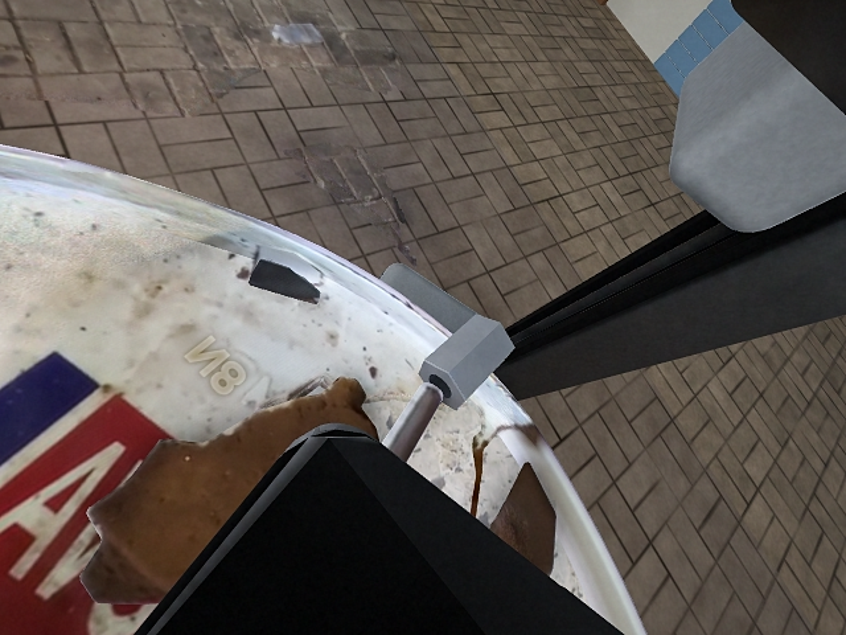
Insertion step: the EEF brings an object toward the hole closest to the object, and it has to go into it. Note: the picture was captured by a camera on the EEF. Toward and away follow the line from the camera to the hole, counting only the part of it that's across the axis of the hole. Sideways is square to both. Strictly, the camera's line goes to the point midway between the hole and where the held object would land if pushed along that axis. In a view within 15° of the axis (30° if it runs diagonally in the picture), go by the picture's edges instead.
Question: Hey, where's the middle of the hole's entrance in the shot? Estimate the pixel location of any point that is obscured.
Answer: [440, 386]
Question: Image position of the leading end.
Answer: [433, 389]
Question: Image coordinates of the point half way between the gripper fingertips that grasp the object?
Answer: [321, 565]
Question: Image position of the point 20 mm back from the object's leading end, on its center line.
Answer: [401, 441]
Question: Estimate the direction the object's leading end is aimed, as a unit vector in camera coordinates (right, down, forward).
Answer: [0.51, -0.69, 0.52]
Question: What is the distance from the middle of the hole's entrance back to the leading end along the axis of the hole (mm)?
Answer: 1.5 mm
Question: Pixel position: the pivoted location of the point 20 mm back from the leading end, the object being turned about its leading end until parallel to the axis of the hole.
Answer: [389, 431]
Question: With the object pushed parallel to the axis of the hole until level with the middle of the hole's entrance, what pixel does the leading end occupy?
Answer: [436, 386]
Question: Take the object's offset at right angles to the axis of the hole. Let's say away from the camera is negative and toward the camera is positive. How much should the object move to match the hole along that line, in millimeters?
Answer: +2.7 mm
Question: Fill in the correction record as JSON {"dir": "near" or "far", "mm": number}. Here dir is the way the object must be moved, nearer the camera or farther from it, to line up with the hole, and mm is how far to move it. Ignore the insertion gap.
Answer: {"dir": "near", "mm": 2.7}
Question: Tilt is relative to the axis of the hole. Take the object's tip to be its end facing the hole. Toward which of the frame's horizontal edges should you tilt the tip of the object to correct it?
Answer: Toward the bottom edge
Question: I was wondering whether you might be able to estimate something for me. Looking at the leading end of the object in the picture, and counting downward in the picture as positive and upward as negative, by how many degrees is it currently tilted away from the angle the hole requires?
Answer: -13°
